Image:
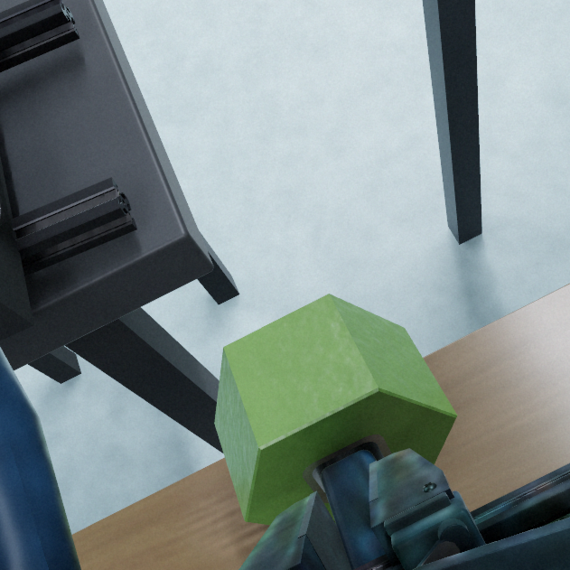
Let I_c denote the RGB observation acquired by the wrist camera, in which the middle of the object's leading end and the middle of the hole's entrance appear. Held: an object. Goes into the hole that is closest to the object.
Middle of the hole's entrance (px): (351, 470)
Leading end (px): (351, 469)
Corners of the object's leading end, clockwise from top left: (316, 467), (365, 443), (384, 470), (337, 494)
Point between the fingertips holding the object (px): (363, 511)
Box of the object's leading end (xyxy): [316, 443, 384, 494]
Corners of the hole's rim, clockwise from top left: (308, 470), (373, 437), (390, 470), (330, 500)
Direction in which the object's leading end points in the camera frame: [-0.26, -0.65, 0.71]
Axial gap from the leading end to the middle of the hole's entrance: 3.2 mm
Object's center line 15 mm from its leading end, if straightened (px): (371, 515)
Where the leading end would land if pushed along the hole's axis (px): (347, 460)
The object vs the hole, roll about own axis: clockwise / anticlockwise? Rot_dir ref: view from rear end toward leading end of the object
Anticlockwise
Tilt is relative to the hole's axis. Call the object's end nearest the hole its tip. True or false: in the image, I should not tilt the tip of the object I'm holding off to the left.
False
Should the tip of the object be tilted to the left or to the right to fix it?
The tip should be tilted to the left.
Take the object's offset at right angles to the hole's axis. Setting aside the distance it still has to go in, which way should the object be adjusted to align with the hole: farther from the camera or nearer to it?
Farther
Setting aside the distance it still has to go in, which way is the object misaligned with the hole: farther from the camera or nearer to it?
Nearer
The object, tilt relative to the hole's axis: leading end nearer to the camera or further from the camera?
Further
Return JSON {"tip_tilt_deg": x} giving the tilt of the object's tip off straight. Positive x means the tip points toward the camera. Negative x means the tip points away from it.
{"tip_tilt_deg": -6}
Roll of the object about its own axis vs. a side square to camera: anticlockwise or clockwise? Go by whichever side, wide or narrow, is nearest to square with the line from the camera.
Anticlockwise
